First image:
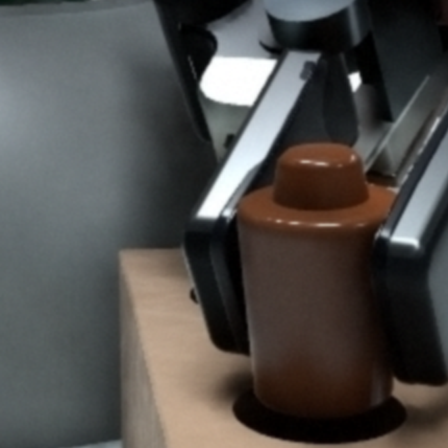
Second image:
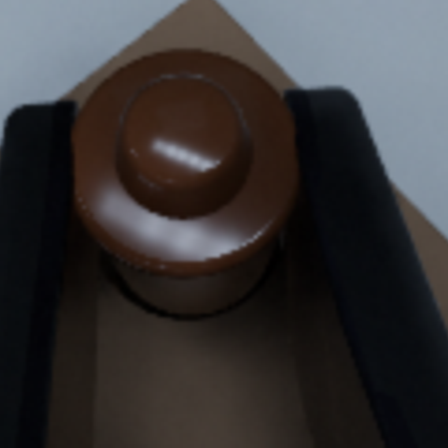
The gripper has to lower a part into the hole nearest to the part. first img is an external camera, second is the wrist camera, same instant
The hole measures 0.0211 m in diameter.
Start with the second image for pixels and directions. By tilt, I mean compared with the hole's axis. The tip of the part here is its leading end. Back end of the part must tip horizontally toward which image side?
Left
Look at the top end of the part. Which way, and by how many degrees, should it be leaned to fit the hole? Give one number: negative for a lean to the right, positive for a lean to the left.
+2°
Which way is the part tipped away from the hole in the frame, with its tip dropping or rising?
dropping
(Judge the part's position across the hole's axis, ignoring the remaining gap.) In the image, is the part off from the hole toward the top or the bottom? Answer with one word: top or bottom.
bottom
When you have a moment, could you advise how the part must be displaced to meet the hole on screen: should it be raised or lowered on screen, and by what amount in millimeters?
Raised, 2 mm
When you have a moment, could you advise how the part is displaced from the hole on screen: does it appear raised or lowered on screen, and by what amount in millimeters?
Lowered, 2 mm
